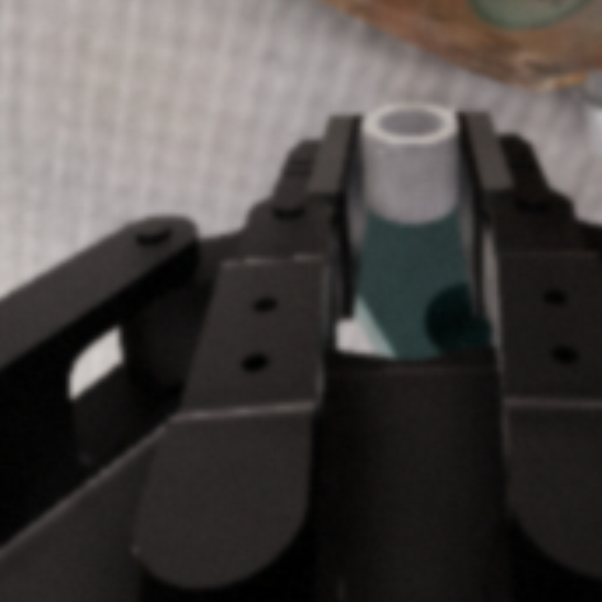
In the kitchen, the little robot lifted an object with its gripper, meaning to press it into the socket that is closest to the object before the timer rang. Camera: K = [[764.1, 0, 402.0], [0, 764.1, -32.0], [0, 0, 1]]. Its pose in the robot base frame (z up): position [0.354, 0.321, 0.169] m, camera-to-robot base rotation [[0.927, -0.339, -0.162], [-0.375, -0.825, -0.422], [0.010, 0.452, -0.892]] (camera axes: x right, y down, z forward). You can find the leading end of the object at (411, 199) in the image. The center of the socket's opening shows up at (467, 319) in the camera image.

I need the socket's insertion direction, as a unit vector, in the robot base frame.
[-0.25, -0.97, 0.00]
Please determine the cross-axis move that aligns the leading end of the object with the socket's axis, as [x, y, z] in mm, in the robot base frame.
[7.7, -2.0, -4.2]
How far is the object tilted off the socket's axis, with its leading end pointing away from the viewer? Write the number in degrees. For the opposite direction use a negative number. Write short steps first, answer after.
Leading end at (411, 199)
10 mm back along its center line: (411, 153)
If it were straight, that would be at (404, 161)
The difference has a component of 8.5 px away from the viewer
At about 3.43 px/mm, that's 8.5 / 3.43 = 2.5 mm
Its back end leans asin(2.5 / 10) = 14° that way, so its leading end points toward the viewer
=> -14
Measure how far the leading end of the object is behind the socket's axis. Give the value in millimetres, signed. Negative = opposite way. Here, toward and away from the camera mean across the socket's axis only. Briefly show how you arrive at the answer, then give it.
Leading end at (411, 199), socket at (467, 319)
Gap along the axis ≈ 41.5 mm
Pushed straight in, it lands at (433, 338)
Its miss has a component of 14.3 px toward the viewer
Scale that way ≈ 3.87 px/mm
Offset = 14.3 / 3.87 = 3.7 mm
=> -3.7
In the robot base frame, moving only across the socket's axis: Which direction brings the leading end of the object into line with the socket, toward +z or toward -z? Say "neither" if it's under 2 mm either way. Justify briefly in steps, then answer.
Move to the right ≈ 8.2 mm, along [0.97, -0.25, -0.06]
Move away from the viewer ≈ 3.7 mm, along [-0.06, 0.02, -1.00]
z: 8.2 × -0.06 + 3.7 × -1.0 = -4.2 mm
=> -z
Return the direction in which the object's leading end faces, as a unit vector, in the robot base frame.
[-0.36, -0.90, 0.26]
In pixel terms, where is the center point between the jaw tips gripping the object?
(411, 172)
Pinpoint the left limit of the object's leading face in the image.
(364, 201)
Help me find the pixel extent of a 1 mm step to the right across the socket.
4.4
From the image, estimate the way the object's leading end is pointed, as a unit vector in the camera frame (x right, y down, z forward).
[0.00, 0.98, 0.21]
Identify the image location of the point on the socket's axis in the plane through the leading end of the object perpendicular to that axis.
(449, 181)
